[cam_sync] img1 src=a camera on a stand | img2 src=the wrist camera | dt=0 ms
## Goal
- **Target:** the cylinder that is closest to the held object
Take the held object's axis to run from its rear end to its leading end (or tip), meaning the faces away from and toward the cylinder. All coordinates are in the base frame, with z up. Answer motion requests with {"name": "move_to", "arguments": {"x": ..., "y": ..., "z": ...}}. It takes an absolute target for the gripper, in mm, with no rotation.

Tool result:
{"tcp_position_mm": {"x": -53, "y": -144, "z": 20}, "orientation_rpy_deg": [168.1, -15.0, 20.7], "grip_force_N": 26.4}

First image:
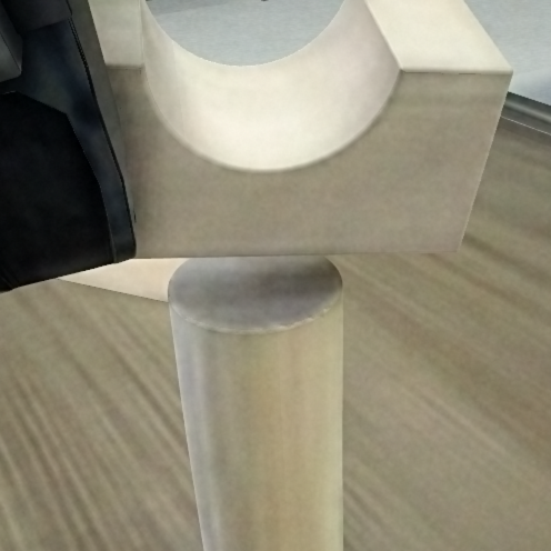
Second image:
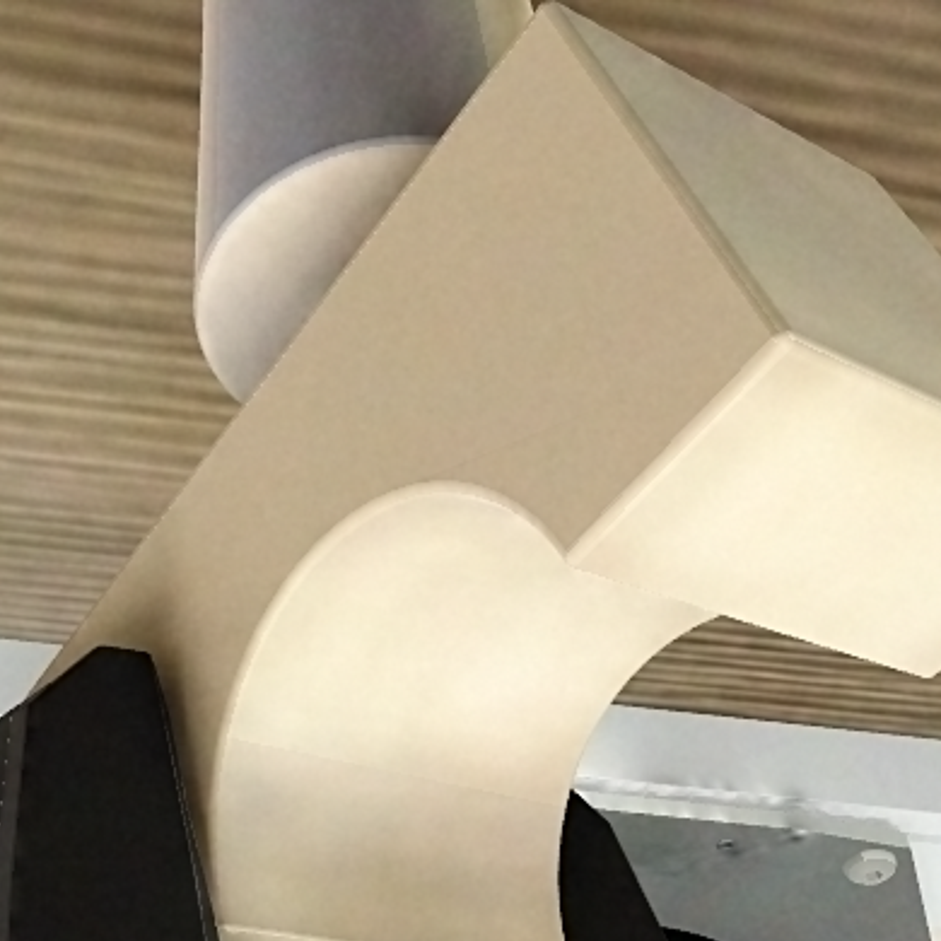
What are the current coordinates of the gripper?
{"x": -53, "y": -144, "z": 20}
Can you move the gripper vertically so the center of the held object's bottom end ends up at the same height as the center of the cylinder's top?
{"name": "move_to", "arguments": {"x": -53, "y": -144, "z": 5}}
